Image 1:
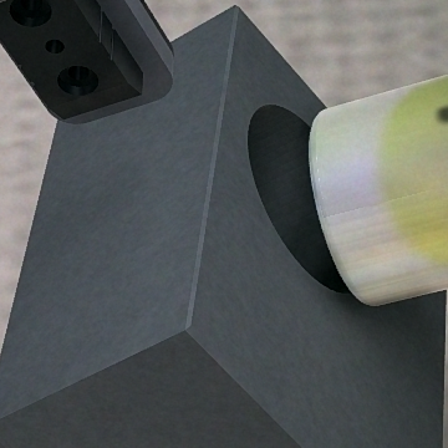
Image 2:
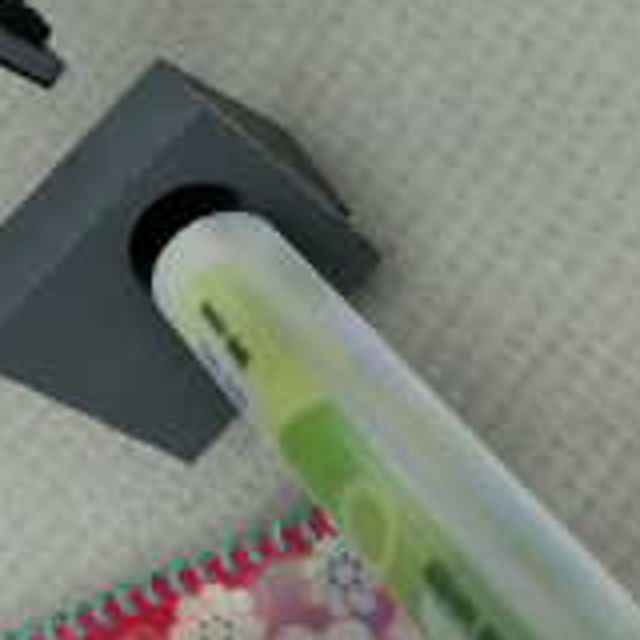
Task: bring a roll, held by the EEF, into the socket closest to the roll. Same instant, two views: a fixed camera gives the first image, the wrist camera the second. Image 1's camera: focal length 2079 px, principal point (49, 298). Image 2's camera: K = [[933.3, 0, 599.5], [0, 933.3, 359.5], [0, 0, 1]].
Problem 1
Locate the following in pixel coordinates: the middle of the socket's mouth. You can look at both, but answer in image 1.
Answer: (309, 198)

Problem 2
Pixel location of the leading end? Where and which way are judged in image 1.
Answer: (342, 209)

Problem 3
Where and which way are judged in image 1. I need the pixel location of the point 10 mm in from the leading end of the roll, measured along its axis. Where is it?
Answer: (393, 196)

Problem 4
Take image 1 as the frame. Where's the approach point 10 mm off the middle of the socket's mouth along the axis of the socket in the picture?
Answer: (354, 175)

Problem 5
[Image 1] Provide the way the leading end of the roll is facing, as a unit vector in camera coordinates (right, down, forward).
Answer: [-0.89, 0.23, 0.40]

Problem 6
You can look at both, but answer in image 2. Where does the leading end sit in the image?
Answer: (217, 267)

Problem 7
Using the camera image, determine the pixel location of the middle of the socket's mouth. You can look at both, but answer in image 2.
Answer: (203, 248)

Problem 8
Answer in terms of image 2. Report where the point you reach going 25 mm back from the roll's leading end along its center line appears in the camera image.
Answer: (261, 317)

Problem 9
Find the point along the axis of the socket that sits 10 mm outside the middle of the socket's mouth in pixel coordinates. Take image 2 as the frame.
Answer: (214, 263)

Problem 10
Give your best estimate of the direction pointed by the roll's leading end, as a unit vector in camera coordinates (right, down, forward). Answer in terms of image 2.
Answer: [-0.67, -0.59, 0.46]

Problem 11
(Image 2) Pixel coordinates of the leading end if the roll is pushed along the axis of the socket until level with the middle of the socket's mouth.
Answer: (212, 261)

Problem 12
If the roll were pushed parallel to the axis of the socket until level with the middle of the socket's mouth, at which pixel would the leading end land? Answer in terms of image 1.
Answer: (323, 219)

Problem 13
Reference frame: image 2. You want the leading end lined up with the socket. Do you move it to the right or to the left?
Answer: left

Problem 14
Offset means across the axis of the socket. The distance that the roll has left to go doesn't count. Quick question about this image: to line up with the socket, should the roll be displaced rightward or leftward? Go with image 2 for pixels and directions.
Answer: It should be displaced leftward.

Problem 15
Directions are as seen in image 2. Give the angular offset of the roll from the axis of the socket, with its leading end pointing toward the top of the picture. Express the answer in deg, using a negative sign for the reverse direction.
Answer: 11

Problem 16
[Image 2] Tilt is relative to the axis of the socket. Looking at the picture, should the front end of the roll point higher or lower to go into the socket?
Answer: lower

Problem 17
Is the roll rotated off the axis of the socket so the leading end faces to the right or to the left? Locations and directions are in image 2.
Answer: left

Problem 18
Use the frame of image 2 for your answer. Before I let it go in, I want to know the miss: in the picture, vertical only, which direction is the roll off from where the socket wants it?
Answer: Down

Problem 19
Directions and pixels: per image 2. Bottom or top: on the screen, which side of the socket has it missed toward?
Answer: bottom
